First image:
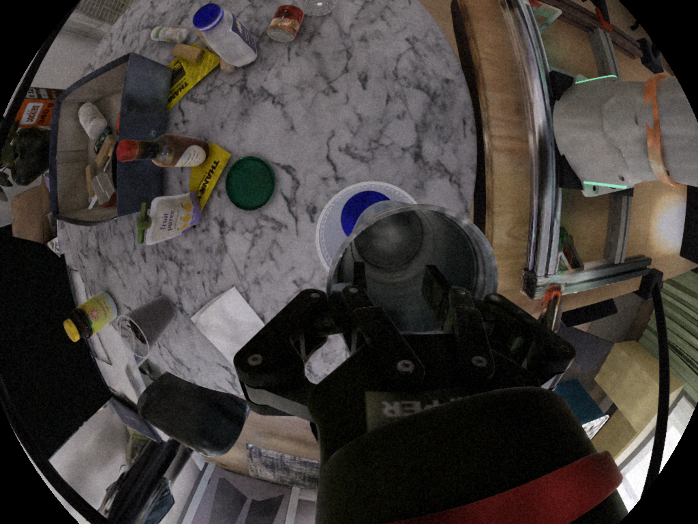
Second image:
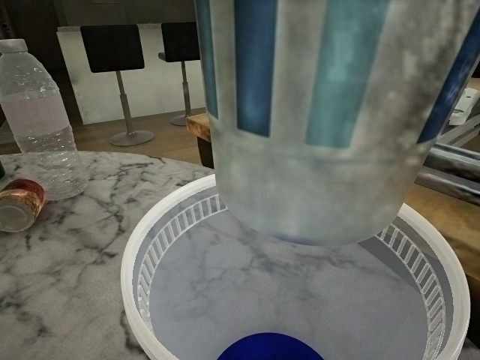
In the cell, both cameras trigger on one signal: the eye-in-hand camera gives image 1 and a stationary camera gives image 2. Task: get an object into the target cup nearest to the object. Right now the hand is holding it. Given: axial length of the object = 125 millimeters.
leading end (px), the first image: [388, 234]
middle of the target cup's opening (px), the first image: [372, 239]
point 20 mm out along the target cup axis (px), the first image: [373, 244]
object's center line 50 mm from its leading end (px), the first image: [397, 251]
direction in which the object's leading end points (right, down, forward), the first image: [0.01, -0.37, 0.93]
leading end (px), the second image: [300, 192]
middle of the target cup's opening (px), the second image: [283, 233]
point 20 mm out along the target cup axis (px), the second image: [285, 187]
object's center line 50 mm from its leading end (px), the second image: [323, 60]
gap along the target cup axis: 8.8 mm
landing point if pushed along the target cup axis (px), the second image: [299, 210]
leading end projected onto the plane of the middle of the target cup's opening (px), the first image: [387, 232]

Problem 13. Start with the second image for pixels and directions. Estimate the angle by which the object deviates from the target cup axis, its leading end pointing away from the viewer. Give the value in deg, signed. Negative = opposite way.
1

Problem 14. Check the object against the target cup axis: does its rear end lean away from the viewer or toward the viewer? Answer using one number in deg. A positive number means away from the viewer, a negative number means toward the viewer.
-1

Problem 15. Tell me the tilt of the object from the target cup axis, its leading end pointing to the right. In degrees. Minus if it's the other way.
-4

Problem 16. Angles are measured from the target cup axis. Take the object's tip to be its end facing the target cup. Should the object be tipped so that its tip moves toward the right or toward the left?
Its tip should move toward the right.

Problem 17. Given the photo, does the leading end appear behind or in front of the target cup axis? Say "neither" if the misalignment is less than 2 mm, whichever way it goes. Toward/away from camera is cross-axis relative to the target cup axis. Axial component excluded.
behind

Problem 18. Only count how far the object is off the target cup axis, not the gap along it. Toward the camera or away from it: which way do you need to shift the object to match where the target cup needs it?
Toward

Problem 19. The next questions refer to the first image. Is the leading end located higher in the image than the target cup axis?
yes

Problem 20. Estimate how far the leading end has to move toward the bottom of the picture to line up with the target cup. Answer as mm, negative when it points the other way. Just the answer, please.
7.5

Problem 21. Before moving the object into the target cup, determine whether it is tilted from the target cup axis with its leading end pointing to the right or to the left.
left
